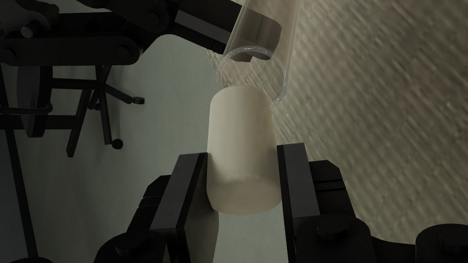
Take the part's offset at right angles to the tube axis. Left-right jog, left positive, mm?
-1 mm
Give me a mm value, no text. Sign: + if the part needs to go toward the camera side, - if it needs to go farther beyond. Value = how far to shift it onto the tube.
5
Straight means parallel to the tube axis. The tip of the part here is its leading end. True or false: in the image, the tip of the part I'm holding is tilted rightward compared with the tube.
False
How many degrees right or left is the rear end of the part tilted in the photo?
14.4° right.
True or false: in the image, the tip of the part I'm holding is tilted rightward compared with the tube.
False
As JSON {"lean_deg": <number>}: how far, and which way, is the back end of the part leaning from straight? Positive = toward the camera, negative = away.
{"lean_deg": -16.2}
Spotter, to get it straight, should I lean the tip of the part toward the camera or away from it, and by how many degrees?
Away from the camera, 16.2°
